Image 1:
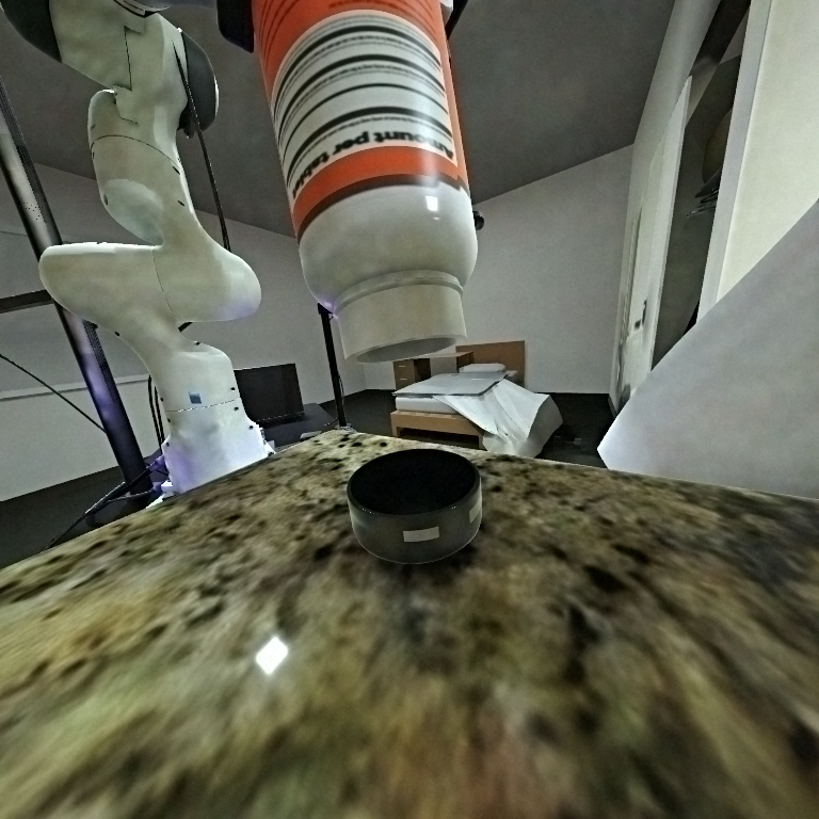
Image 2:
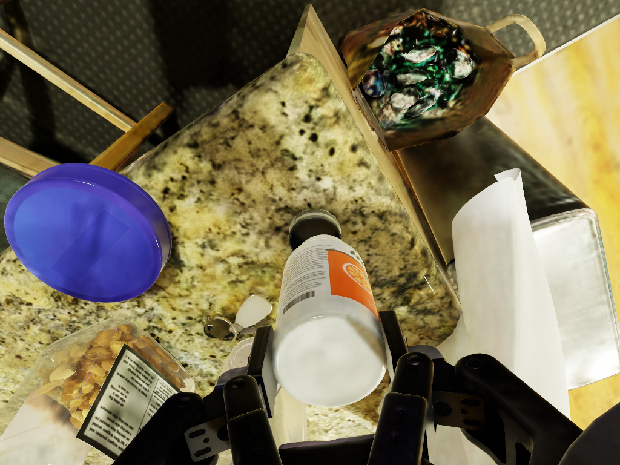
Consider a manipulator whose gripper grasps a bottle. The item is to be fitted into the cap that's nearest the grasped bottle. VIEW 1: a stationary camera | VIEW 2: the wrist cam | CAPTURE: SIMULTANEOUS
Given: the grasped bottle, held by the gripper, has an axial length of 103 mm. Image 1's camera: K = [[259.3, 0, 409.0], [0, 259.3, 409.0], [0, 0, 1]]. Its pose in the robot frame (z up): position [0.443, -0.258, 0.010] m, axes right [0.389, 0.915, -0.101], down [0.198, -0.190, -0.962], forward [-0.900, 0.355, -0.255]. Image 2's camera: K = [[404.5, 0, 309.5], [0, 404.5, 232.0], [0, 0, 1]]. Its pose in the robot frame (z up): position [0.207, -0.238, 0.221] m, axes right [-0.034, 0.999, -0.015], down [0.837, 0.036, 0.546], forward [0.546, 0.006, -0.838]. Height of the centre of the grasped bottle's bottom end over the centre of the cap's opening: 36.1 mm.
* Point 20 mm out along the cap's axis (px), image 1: (405,411)
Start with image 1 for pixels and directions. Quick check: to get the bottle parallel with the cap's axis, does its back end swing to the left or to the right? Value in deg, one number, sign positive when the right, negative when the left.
4
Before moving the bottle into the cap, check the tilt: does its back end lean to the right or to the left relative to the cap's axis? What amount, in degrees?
4° left
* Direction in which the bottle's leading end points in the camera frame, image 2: [0.01, -0.36, 0.93]
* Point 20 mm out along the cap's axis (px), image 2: (314,256)
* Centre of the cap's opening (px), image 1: (412,474)
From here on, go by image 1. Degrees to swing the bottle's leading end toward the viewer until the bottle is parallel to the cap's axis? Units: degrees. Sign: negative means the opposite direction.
-11
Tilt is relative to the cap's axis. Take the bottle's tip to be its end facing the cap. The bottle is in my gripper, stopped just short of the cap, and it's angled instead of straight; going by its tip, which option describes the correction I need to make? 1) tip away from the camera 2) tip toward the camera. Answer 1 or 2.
1
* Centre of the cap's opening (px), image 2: (314,240)
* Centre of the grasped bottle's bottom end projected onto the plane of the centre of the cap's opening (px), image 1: (417,459)
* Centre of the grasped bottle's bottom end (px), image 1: (406,351)
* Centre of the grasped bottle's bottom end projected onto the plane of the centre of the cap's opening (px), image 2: (323,230)
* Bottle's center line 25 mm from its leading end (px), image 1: (391,268)
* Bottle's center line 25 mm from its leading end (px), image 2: (324,278)
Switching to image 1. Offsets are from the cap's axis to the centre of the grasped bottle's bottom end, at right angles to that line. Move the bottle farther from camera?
No
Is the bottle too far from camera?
Yes
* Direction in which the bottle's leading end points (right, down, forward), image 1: [0.18, 0.98, 0.06]
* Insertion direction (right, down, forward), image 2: [0.02, -0.55, 0.84]
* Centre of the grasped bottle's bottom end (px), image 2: (323,260)
